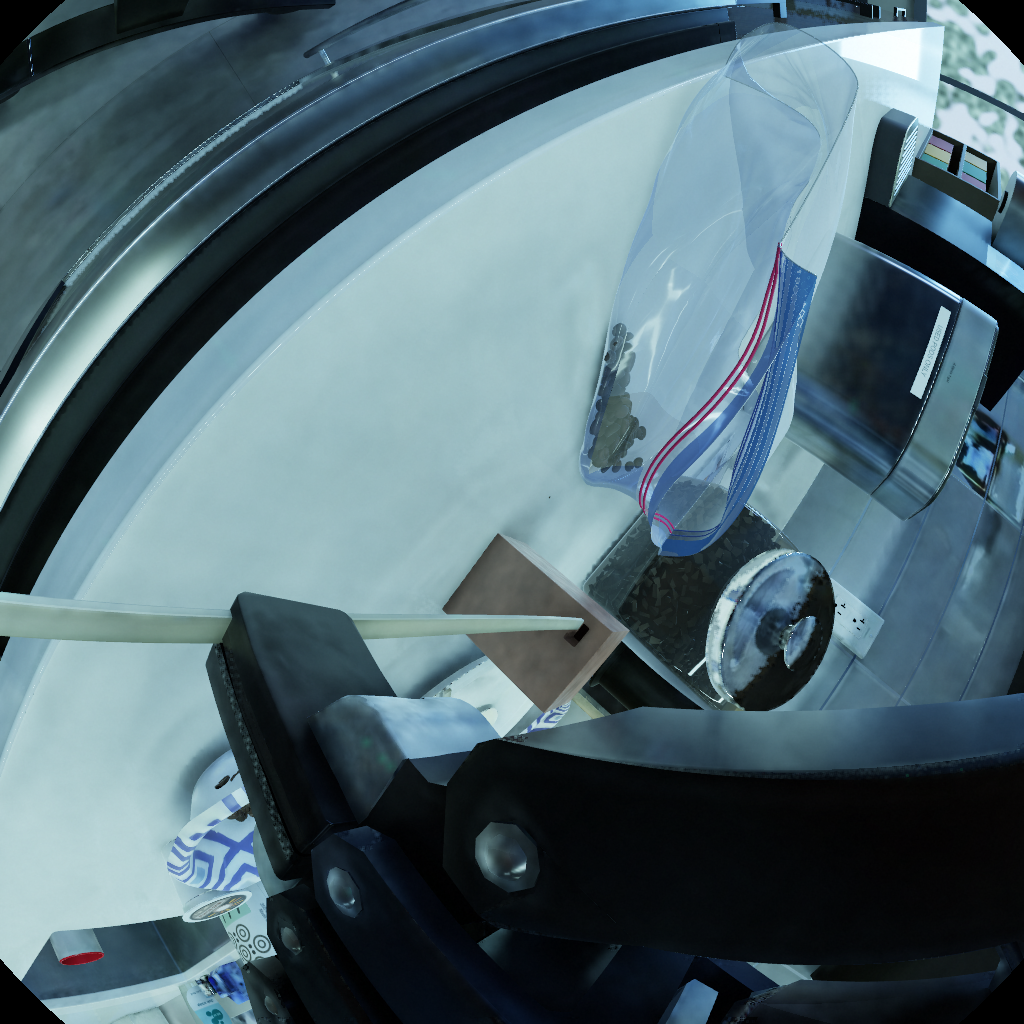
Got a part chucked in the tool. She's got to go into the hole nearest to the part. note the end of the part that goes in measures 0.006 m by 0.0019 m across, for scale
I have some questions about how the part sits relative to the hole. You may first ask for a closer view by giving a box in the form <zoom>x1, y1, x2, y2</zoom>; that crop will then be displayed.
<zoom>540, 570, 640, 670</zoom>
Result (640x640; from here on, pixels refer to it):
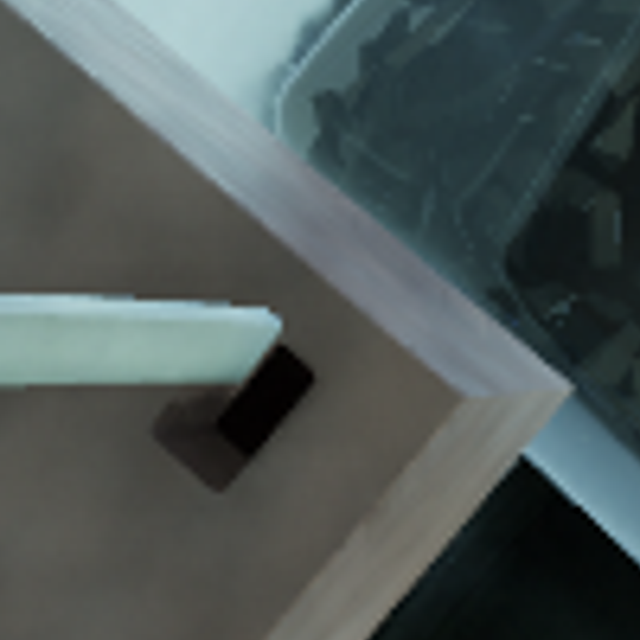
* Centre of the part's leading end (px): [253, 344]
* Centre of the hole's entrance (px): [231, 404]
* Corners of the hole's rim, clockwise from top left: [243, 309], [319, 375], [219, 498], [145, 431]
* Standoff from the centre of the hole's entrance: 4 mm
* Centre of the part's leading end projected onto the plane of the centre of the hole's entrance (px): [271, 344]
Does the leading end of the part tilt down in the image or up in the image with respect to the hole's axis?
Up
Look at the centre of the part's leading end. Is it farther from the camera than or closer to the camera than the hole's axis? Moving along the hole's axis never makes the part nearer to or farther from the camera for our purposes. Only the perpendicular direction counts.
Closer
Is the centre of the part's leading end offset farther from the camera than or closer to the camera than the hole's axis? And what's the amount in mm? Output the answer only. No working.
Closer, 3 mm
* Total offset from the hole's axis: 5 mm
